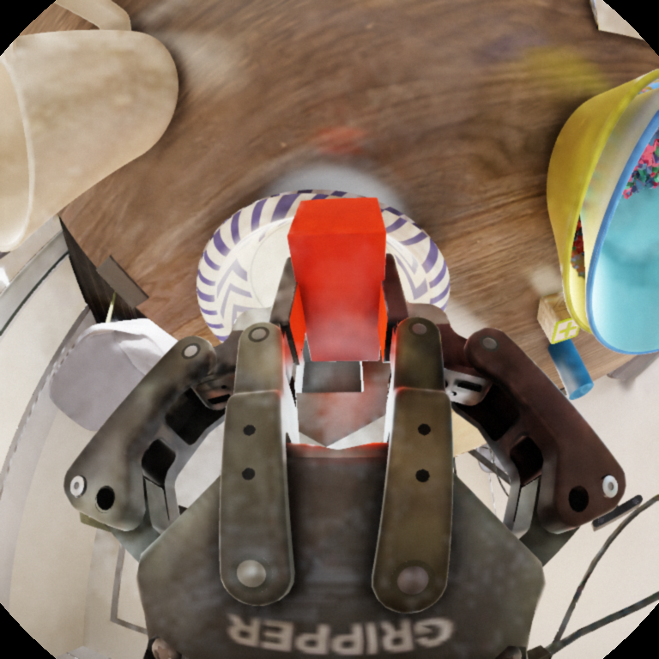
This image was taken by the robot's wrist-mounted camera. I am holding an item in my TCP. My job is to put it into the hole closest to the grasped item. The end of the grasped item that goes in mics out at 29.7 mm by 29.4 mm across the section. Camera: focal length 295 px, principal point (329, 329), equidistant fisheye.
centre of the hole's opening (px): (329, 364)
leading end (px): (345, 337)
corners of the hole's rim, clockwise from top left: (299, 340), (360, 339), (363, 392), (293, 392)
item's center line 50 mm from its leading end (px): (338, 239)
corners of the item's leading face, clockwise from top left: (316, 315), (375, 314), (379, 361), (310, 362)
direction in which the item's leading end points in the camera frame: [0.08, 0.70, 0.71]
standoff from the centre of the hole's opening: 8.1 mm
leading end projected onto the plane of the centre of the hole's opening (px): (345, 348)

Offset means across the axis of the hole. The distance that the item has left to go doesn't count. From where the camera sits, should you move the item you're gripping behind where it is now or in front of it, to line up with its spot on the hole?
In front

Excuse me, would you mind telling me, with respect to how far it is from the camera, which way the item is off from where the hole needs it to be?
Too far from the camera

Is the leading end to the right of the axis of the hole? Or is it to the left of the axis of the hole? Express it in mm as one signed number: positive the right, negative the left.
+8.4

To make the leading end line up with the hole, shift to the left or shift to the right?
left

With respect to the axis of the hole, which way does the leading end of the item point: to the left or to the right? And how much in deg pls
right, 1°

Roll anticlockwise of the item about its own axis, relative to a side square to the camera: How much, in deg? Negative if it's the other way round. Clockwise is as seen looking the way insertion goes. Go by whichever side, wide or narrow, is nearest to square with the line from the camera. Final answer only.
-4

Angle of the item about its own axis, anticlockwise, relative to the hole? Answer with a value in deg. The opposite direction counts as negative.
-2

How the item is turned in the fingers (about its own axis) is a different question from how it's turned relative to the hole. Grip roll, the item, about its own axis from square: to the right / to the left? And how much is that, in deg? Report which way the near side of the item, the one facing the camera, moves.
left, 2°
